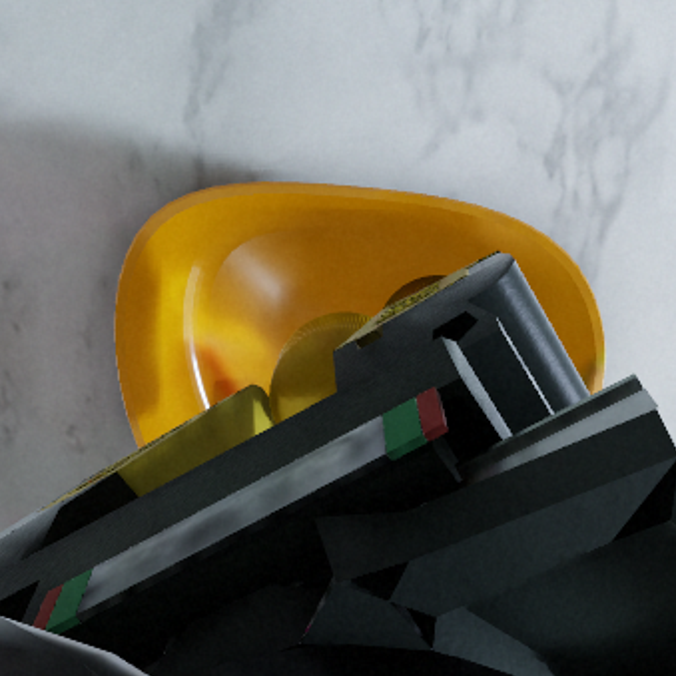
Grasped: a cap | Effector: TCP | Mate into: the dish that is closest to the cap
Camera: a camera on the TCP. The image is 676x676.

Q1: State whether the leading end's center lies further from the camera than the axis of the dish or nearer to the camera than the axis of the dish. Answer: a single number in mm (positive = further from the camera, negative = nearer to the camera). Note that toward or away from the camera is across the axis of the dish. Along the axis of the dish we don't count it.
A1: -6.9

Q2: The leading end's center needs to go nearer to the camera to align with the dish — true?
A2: No

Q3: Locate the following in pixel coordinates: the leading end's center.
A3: (346,379)

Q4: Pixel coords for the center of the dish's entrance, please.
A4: (351,398)

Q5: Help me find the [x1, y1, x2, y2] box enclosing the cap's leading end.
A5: [275, 311, 417, 445]

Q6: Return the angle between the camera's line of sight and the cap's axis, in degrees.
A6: 21°

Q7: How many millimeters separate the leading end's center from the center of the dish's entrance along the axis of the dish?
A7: 5.7 mm

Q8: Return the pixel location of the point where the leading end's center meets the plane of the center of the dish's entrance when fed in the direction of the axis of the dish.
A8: (345,370)
